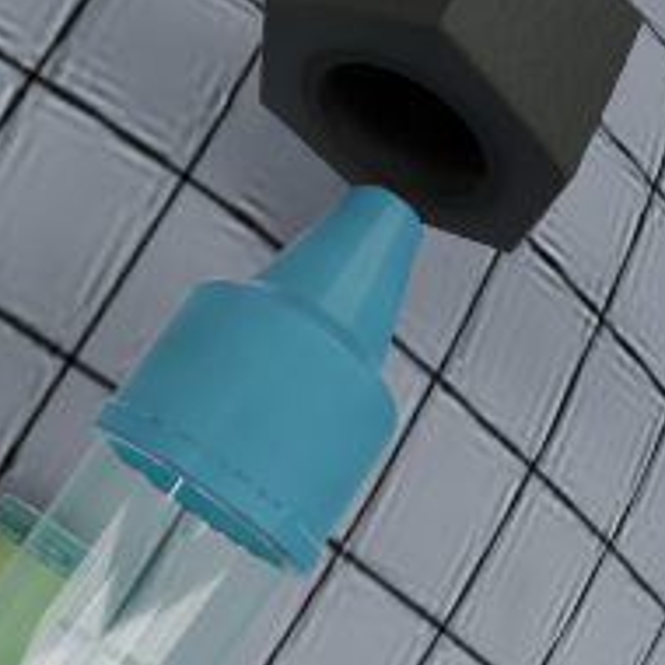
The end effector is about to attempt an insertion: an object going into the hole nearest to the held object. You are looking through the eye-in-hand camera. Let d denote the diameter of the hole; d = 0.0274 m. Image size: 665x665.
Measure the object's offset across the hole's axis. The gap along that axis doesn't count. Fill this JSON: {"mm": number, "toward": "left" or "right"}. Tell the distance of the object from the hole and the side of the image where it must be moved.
{"mm": 4.0, "toward": "left"}
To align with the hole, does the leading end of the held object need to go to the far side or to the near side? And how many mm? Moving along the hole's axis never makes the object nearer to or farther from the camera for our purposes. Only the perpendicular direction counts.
4.5 mm to the far side
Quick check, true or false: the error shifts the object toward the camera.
True
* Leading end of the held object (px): (388, 209)
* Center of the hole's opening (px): (400, 132)
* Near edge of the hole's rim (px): (425, 86)
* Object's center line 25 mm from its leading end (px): (295, 356)
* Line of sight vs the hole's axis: 58°
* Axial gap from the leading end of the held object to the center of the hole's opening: 14.4 mm
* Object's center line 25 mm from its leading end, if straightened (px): (297, 357)
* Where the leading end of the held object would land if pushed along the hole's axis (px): (433, 134)
